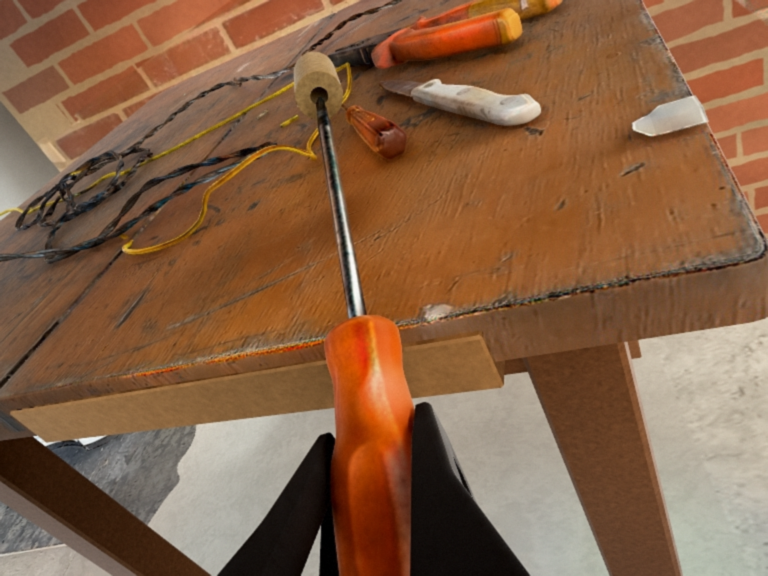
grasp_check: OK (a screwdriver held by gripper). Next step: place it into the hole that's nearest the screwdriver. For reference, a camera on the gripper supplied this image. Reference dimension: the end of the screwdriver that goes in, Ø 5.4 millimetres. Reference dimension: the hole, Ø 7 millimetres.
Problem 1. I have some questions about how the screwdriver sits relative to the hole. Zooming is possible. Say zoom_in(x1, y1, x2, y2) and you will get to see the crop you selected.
zoom_in(280, 60, 380, 160)
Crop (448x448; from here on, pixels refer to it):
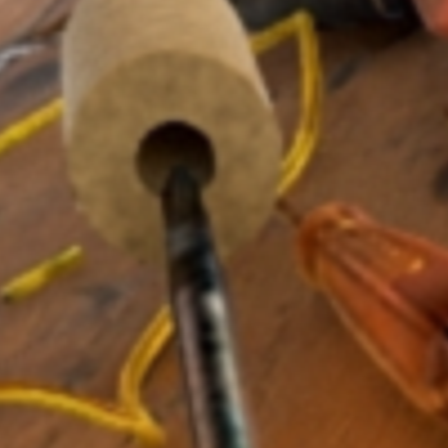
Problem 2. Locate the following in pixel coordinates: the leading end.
(178, 168)
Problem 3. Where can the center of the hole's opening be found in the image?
(176, 162)
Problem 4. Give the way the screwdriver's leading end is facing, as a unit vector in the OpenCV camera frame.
[-0.17, -0.81, 0.56]
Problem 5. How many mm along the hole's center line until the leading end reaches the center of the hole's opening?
Unclear from nearly end-on: roughly 0 to 21 mm. A side view would settle it.
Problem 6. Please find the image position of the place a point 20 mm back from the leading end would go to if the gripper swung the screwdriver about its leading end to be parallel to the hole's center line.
(191, 231)
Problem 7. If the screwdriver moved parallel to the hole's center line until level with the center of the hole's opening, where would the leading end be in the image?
(177, 164)
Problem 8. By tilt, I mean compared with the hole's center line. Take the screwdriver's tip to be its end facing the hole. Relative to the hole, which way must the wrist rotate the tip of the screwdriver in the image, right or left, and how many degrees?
Right, 2 degrees
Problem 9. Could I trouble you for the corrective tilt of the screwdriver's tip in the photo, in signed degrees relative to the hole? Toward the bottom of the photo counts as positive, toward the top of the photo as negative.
+22°
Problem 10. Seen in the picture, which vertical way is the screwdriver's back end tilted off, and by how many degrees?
Down, 22°
